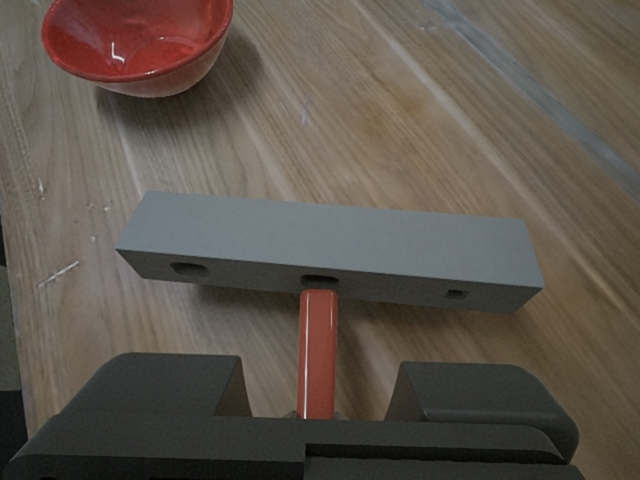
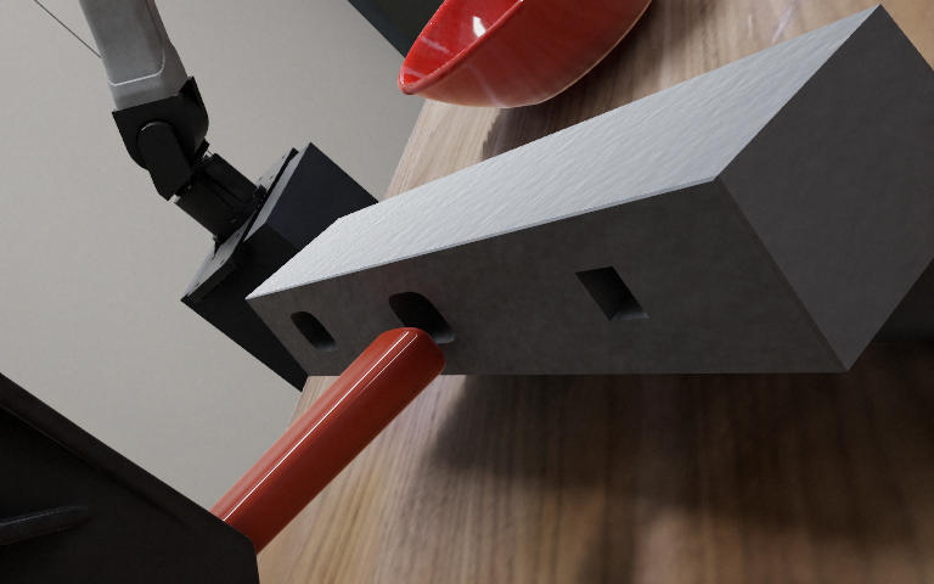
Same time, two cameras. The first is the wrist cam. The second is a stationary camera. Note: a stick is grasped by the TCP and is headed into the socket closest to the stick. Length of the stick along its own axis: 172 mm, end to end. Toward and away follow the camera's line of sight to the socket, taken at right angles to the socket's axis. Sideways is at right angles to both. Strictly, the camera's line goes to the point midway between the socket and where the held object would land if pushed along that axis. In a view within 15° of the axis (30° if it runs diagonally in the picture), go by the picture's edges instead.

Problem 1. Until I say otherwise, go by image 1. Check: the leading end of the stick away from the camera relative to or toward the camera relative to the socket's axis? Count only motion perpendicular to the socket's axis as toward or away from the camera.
Away

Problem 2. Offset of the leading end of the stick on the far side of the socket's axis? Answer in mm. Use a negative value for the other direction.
4.1

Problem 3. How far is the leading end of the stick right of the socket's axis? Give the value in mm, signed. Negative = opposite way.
0.5

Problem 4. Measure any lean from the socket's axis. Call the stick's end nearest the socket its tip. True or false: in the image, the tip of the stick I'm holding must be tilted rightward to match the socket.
True
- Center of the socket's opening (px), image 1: [319, 282]
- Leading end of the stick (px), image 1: [319, 291]
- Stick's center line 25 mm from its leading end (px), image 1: [317, 337]
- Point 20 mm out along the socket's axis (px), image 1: [315, 316]
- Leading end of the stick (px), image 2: [420, 343]
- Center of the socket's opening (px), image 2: [420, 318]
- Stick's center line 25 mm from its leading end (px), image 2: [345, 420]
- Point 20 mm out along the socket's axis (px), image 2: [358, 377]
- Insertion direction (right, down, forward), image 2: [0.66, -0.63, 0.41]
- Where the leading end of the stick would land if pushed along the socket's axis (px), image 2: [431, 332]
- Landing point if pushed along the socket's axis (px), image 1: [320, 285]

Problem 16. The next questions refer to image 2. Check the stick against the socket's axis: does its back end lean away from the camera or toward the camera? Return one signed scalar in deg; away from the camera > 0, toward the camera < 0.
-4
